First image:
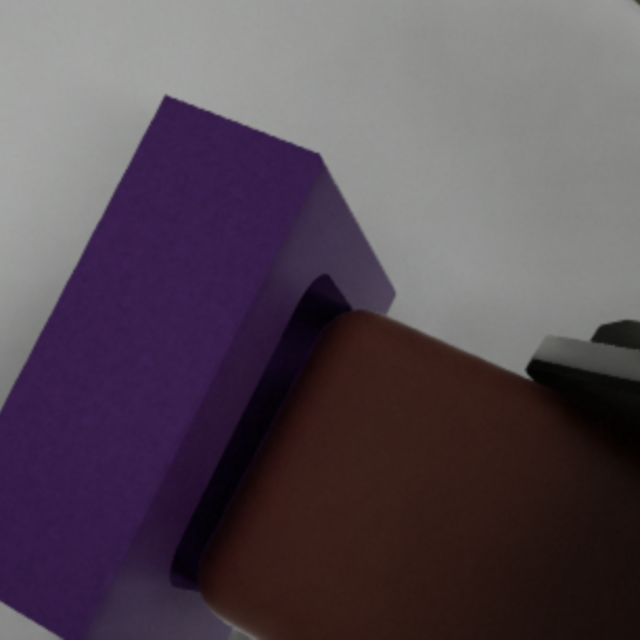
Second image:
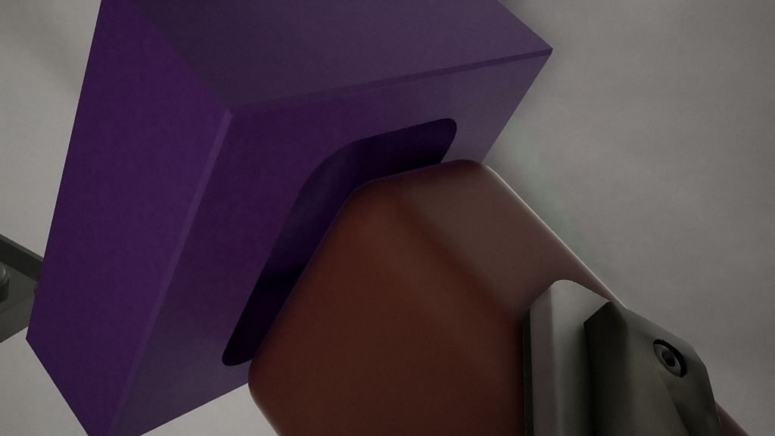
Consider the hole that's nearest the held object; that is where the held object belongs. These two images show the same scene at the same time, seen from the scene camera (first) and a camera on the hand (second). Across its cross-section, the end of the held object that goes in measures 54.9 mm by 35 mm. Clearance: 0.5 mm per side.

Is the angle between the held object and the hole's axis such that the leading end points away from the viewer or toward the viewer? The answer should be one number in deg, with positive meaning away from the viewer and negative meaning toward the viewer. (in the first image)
1
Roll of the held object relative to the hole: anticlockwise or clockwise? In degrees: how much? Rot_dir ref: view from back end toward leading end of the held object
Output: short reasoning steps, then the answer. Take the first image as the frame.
Across its leading end, its midline runs from [209, 583] to [342, 331]
Matched to the hole, that would run from [211, 584] to [341, 329]
So it's rolled about 3° clockwise
So: clockwise, 3°
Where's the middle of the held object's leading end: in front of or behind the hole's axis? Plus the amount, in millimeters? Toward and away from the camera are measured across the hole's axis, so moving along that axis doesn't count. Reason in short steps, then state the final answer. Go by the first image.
The first image: leading end at [277, 455], hole at [268, 439]
The second image: leading end at [347, 261], hole at [337, 248]
Let g be the gap along the axis, d the offset away from the first image's camera, and s the offset downward in the first image
s ≈ 1.8 mm
In the first image it looks 2.5 mm out along the axis: 0.96 g + 0.29 d = 2.5
In the second image it looks -0.2 mm across the axis (right is positive): 0.73 d - 0.69 s = -0.2
Solving: g = 2.2 mm, d = 1.4 mm
So: behind, 1.4 mm
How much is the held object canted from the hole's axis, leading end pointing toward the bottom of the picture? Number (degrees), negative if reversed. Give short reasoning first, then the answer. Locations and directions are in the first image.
Leading end at [277, 455]
50 mm back along its center line: [556, 599]
If it were straight, that would be at [559, 594]
The difference has a component of 5.2 px toward the bottom of the picture
At about 6.56 px/mm, that's 5.2 / 6.56 = 0.8 mm
Its back end leans asin(0.8 / 50) = 1° that way, so its leading end points toward the top of the picture
So: -1
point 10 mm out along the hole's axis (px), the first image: [320, 464]
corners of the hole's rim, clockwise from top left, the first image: [318, 261], [359, 318], [223, 595], [157, 584]
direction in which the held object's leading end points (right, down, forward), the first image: [-0.83, -0.39, 0.40]
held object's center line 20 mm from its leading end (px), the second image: [418, 346]
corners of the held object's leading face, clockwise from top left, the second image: [348, 177], [461, 151], [347, 321], [239, 366]
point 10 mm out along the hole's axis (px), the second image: [373, 289]
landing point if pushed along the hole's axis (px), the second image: [340, 252]
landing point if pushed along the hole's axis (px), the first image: [265, 449]
